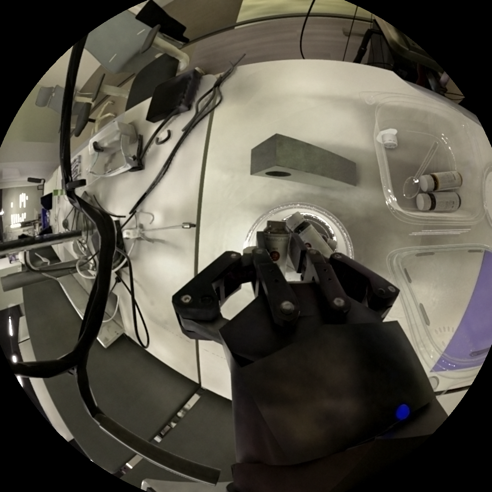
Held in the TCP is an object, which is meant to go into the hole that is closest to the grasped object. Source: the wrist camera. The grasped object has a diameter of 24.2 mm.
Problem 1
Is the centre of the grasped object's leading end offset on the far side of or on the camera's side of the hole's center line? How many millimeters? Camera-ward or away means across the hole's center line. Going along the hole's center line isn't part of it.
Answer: Hard to tell from this view: probably between 12.0 mm to the camera's side and 8.0 mm to the far side. I'd look again from closer, or from another side.

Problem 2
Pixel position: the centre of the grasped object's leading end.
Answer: (276, 220)

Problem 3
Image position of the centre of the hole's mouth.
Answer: (278, 174)

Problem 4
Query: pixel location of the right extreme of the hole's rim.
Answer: (291, 174)

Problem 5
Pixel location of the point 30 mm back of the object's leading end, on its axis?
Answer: (274, 252)

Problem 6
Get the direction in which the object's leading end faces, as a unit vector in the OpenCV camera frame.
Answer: [0.04, -0.98, -0.19]

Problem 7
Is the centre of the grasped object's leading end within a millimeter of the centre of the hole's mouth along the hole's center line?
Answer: no

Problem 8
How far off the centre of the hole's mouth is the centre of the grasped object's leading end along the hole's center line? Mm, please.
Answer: 44.8 mm

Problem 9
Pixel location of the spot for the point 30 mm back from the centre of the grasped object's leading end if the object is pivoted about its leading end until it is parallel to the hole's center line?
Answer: (274, 252)

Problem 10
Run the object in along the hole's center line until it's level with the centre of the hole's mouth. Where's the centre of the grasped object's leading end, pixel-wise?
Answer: (278, 172)
